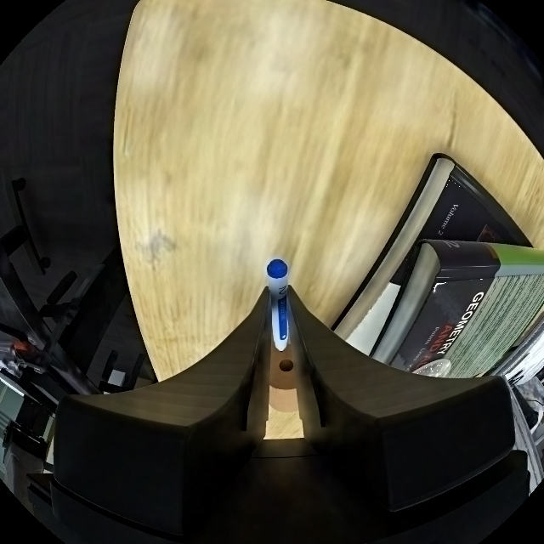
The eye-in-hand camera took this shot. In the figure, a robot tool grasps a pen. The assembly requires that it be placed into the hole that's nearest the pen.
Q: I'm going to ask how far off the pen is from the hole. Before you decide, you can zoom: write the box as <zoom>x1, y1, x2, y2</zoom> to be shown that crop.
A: <zoom>240, 300, 340, 400</zoom>
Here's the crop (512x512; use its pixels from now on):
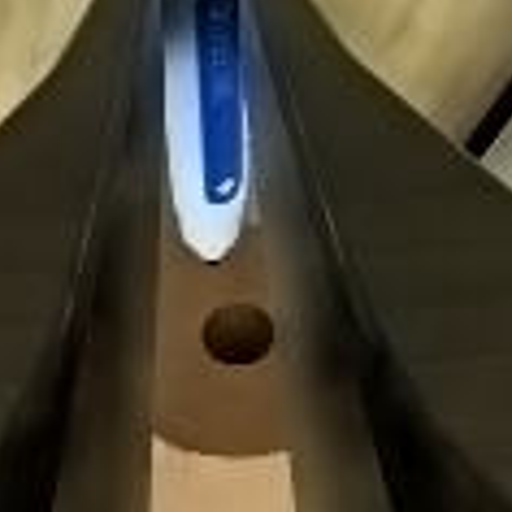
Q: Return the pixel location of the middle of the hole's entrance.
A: [238, 334]
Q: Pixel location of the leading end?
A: [212, 262]
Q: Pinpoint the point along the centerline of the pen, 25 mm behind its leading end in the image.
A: [208, 187]
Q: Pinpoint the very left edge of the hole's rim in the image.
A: [201, 336]
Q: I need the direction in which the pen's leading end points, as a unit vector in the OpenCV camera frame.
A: [0.05, 0.69, 0.72]
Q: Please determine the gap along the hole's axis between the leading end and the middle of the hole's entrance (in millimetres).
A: 6.8 mm
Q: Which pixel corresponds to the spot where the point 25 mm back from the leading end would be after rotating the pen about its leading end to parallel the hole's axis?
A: [204, 163]
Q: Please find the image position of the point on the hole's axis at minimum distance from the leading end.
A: [237, 311]
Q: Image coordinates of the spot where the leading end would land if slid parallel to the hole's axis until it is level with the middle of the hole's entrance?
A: [214, 285]
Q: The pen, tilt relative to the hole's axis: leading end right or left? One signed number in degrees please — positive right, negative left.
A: -1
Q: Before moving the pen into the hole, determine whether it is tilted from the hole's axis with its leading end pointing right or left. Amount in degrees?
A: Left, 1°
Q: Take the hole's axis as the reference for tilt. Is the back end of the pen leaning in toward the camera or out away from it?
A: toward
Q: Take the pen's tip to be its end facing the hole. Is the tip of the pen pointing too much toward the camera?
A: No
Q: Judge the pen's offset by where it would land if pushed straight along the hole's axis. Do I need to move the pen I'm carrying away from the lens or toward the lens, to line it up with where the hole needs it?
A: I need to move it toward the lens.
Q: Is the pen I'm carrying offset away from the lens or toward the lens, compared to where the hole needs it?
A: It's offset away from the lens.
